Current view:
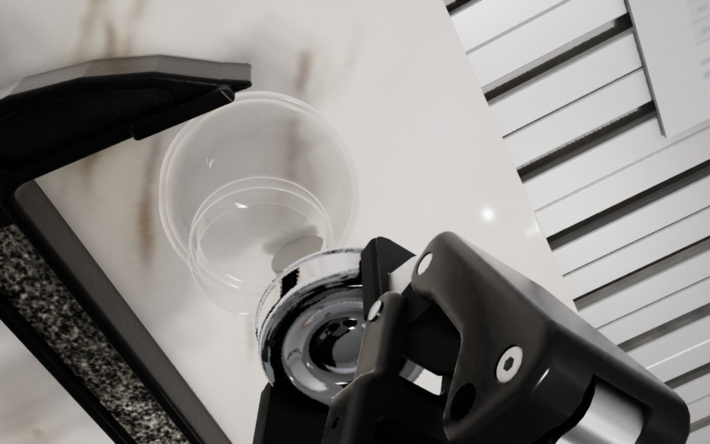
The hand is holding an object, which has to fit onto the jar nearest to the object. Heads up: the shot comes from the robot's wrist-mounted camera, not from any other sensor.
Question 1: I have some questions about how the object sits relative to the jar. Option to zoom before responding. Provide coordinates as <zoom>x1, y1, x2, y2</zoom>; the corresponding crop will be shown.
<zoom>120, 14, 550, 444</zoom>
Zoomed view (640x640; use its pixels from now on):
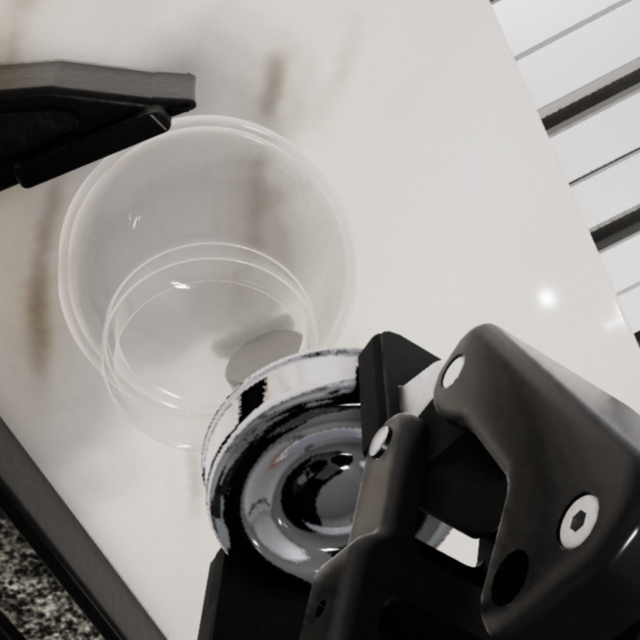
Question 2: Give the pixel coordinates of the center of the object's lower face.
(331, 456)
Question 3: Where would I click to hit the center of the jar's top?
(212, 368)
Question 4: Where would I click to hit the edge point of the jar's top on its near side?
(199, 272)
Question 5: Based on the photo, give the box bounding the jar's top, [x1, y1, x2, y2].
[103, 273, 319, 454]
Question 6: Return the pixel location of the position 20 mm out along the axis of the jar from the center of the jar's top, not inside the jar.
(214, 421)
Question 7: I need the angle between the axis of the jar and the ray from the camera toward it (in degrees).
33 deg
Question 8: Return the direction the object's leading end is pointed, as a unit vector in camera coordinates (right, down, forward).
[-0.14, -0.48, 0.87]
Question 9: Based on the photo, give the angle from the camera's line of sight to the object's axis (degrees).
38 deg
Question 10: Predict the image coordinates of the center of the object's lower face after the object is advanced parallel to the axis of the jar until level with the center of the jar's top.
(318, 386)
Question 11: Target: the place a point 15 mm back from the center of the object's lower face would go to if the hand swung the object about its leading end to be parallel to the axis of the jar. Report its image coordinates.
(340, 504)
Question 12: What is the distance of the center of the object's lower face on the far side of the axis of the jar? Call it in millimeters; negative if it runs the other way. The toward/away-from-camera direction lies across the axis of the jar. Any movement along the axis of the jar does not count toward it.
8
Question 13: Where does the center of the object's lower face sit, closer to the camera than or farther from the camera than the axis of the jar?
farther
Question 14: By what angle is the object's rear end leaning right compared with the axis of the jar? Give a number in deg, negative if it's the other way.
1
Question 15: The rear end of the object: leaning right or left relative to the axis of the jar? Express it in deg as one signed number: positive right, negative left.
1
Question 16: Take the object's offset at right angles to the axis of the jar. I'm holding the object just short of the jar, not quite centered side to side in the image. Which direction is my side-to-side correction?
Leftward.
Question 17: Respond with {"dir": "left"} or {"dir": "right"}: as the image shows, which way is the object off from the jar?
{"dir": "right"}
